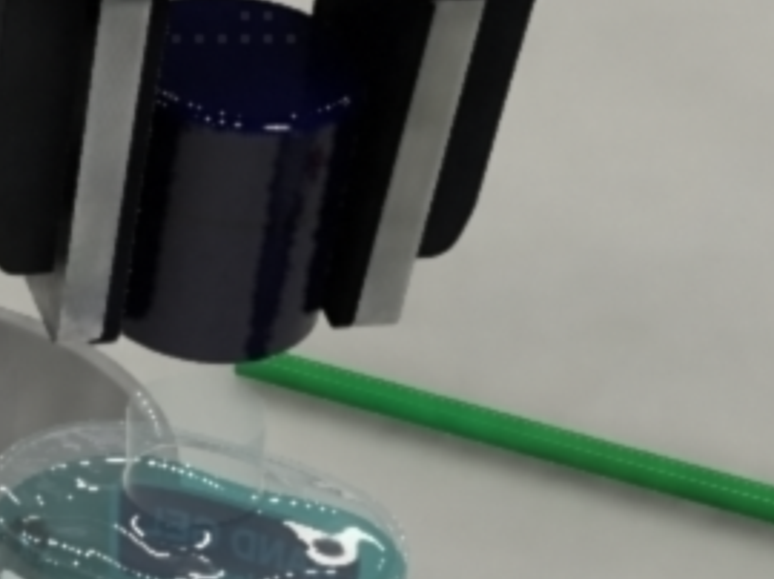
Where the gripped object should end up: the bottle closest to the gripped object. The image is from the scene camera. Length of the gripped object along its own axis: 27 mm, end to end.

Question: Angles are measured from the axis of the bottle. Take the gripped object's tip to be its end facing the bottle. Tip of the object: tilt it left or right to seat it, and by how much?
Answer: Right by 5°
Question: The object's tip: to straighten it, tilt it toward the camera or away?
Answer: Toward, by 3°.
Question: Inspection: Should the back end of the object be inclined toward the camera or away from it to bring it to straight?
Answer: The back end should be inclined 3° away from the camera.
